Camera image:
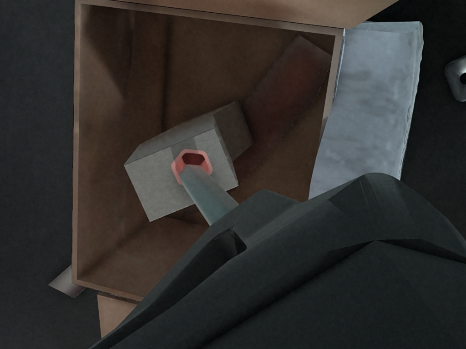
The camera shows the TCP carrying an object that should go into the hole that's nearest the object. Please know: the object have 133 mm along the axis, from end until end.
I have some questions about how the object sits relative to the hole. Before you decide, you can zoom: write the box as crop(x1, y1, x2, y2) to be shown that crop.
crop(150, 120, 250, 220)
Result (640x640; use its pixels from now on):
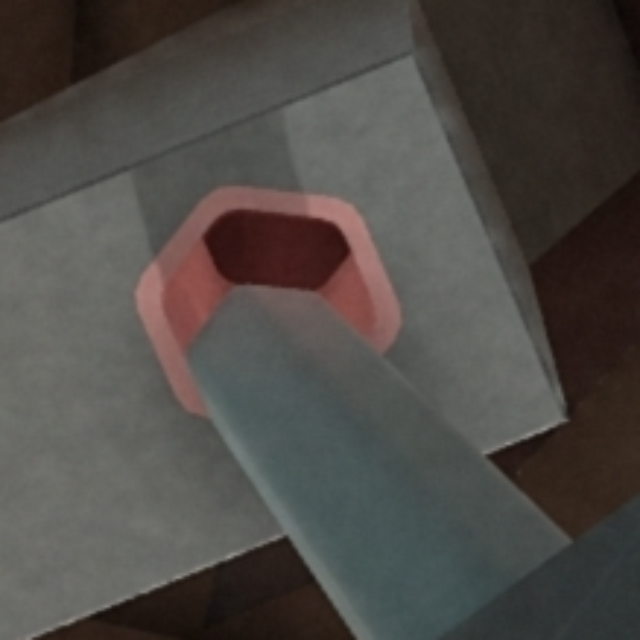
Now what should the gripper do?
Swing the object's rear end 9 deg to the left and 2 deg toward the bottom of the picture, pivoting on its leading end. Move the object 2.6 mm toward the top of the picture. Then guide it straight in.
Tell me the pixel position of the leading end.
[267, 360]
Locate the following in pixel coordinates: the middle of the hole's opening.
[268, 307]
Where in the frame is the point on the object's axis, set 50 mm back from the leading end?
[439, 567]
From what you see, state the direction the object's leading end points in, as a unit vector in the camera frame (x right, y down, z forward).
[-0.20, -0.16, 0.97]
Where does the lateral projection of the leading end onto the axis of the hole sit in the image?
[268, 312]
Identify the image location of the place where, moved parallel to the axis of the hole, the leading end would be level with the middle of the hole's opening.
[268, 355]
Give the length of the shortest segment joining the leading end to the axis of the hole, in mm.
2.6 mm
